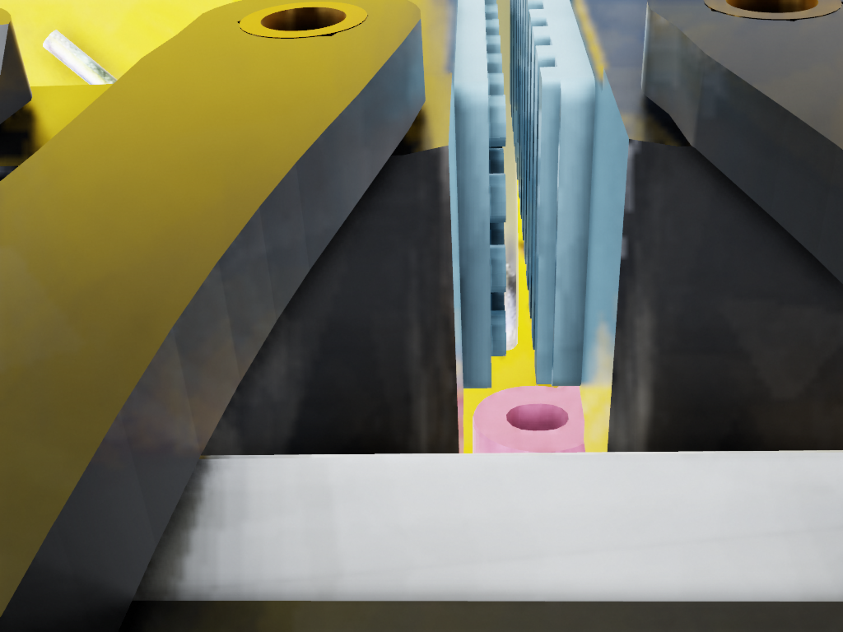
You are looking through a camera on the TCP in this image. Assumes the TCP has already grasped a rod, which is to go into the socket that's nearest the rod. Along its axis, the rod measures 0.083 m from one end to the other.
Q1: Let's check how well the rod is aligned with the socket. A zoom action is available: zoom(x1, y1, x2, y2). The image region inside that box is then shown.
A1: zoom(290, 50, 720, 480)
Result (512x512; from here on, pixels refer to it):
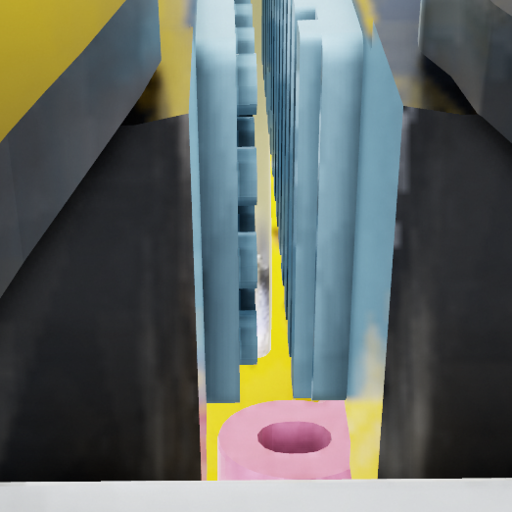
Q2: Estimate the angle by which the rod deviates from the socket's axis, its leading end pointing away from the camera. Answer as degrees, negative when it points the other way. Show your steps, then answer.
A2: If it were straight, the rod would be seen about 63° from end-on
It's seen about 56° from end-on
Its tail end leans 63 - 56 = 7° closer to the camera, so its leading end points farther from the camera
So: 7
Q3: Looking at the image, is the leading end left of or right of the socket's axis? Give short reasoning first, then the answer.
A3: Leading end at [256, 351], socket at [294, 437]
Gap along the axis ≈ 13.5 mm
Pushed straight in, it lands at [255, 450]
Its miss has a component of 39.0 px left
Scale that way ≈ 8.13 px/mm
Offset = 39.0 / 8.13 = 4.8 mm
So: Left
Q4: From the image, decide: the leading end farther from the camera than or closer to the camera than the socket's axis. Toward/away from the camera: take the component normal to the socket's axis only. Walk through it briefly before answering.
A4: Leading end at [256, 351], socket at [294, 437]
Gap along the axis ≈ 13.5 mm
Pushed straight in, it lands at [255, 450]
Its miss has a component of 14.1 px closer to the camera
Scale that way ≈ 4.25 px/mm
Offset = 14.1 / 4.25 = 3.3 mm
So: Closer
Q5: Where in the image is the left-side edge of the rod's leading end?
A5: [241, 351]
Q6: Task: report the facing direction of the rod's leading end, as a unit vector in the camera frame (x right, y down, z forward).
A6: [0.04, 0.84, 0.54]
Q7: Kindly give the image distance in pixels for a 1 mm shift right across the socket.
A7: 8.1
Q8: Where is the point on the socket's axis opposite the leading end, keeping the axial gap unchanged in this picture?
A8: [297, 339]
